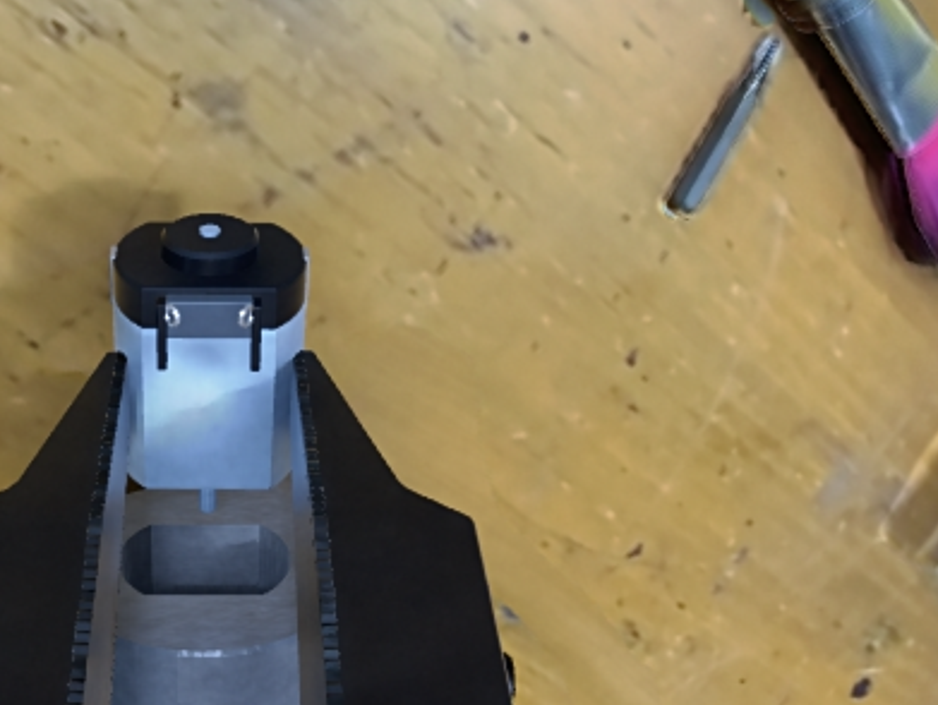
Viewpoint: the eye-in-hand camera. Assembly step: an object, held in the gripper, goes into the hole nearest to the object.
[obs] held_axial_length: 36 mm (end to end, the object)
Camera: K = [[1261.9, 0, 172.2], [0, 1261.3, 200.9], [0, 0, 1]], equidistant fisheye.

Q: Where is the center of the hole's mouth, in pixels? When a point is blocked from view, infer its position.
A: [204, 558]
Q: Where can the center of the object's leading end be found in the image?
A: [207, 509]
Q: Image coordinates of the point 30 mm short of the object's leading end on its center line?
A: [209, 282]
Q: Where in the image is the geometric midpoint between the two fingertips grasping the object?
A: [210, 361]
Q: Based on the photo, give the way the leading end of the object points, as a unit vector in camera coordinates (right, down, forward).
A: [0.01, 0.90, 0.43]
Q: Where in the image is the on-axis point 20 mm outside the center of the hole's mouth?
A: [203, 412]
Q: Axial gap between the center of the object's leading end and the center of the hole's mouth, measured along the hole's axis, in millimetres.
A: 8.9 mm
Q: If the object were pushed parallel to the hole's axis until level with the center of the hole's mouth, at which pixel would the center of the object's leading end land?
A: [207, 572]
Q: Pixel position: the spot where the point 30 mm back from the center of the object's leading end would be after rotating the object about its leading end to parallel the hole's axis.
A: [206, 265]
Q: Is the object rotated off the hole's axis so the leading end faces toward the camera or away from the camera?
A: Away
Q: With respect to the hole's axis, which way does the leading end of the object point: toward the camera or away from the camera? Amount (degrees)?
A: Away, 8°
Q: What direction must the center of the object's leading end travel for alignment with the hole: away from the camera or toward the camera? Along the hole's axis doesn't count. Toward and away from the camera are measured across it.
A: Away
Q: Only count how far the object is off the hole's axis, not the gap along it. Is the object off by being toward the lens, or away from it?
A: Toward the lens, 3.1 mm.
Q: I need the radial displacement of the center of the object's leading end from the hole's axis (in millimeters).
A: 3.1 mm
